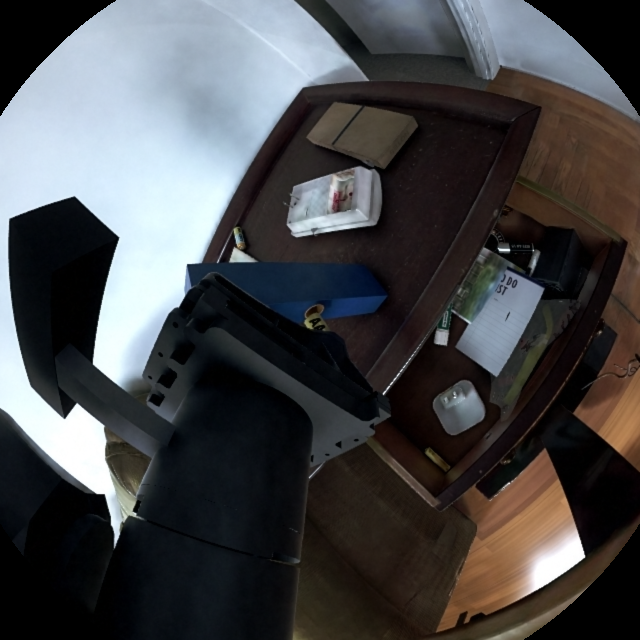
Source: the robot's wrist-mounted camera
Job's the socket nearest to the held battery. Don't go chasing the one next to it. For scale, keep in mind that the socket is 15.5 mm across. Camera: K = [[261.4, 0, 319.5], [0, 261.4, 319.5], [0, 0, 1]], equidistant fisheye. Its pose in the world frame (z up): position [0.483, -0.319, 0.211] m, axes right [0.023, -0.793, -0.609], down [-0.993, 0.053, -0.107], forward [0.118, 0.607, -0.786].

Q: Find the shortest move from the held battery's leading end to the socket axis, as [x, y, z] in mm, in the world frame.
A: [1.3, -1.7, -5.5]
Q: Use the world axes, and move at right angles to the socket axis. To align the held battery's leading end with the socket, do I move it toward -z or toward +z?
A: -z
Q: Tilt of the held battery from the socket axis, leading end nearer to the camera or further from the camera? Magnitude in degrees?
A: nearer, 8°
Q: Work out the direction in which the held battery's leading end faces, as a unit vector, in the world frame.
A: [0.81, 0.58, 0.14]
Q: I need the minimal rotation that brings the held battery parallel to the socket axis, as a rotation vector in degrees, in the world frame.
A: [-5, 7, 1]
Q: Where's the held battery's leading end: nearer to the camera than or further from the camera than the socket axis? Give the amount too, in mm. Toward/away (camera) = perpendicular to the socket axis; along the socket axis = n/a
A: nearer, 3.8 mm
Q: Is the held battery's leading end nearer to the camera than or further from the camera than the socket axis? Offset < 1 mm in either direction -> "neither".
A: nearer
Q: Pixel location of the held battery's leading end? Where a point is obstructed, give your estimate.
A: (311,317)
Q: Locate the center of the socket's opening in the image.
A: (314,311)
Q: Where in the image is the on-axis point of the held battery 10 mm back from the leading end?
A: (318,327)
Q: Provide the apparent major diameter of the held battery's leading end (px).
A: 17 px
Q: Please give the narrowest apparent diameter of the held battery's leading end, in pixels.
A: 6 px
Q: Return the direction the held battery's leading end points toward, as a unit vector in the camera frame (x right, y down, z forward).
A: [-0.52, -0.78, 0.33]
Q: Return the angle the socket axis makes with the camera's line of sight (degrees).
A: 61°
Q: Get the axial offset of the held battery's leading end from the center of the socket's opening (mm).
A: 5.8 mm
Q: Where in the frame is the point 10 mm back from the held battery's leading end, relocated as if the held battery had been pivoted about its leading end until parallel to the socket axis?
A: (317,327)
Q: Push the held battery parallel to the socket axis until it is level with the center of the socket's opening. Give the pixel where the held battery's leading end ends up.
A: (308,312)
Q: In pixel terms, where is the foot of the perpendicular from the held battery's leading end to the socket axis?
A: (317,317)
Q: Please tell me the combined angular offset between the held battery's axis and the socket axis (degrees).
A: 8°
